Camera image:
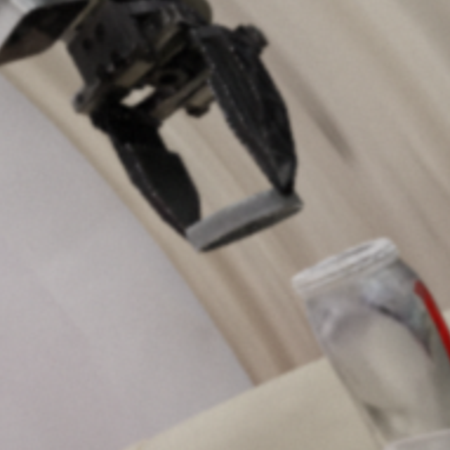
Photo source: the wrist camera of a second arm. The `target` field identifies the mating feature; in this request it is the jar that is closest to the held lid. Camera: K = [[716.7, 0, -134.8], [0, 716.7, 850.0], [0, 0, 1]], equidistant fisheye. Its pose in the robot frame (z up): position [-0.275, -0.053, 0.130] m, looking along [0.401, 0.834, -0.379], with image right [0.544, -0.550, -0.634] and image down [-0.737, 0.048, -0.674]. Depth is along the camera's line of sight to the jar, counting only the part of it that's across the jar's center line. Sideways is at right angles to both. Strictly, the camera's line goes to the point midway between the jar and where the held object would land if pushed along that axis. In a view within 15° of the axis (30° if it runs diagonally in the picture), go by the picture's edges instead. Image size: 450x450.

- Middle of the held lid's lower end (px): [250, 229]
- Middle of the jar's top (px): [338, 257]
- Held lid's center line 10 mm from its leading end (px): [237, 208]
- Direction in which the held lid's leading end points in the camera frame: [0.55, 0.75, 0.38]
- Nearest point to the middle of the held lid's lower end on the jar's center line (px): [303, 203]
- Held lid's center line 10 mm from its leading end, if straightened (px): [235, 208]
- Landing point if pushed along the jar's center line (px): [284, 279]
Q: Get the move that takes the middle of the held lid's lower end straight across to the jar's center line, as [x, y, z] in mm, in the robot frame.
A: [-14.4, -26.4, 0.0]
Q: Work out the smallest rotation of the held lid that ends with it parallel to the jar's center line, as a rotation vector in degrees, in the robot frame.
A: [-3, -6, 0]
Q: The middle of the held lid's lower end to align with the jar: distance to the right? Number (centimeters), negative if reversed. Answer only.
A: 2.45
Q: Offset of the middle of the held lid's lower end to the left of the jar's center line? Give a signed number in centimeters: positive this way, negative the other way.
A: 2.45
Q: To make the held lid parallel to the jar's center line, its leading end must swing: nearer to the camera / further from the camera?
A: Further
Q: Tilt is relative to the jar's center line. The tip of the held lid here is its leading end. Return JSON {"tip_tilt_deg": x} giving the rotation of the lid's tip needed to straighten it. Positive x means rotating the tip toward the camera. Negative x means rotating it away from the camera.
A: {"tip_tilt_deg": -5}
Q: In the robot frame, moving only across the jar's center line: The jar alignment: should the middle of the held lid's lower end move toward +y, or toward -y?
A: -y
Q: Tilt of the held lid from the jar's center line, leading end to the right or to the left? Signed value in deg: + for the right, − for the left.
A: -3
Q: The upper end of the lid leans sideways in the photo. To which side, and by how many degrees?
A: Right, 3°
